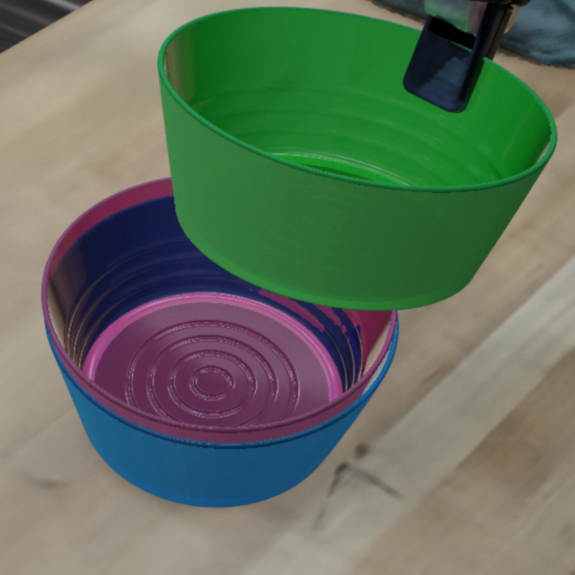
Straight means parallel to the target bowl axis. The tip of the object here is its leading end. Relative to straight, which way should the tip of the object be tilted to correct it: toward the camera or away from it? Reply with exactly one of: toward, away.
away

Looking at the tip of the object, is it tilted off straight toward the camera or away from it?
Toward

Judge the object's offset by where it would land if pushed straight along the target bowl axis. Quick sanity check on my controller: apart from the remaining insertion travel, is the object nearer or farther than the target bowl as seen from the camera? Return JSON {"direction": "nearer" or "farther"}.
{"direction": "nearer"}

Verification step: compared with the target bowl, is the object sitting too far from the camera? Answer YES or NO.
NO

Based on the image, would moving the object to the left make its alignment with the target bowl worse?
No

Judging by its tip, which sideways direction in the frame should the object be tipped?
Right
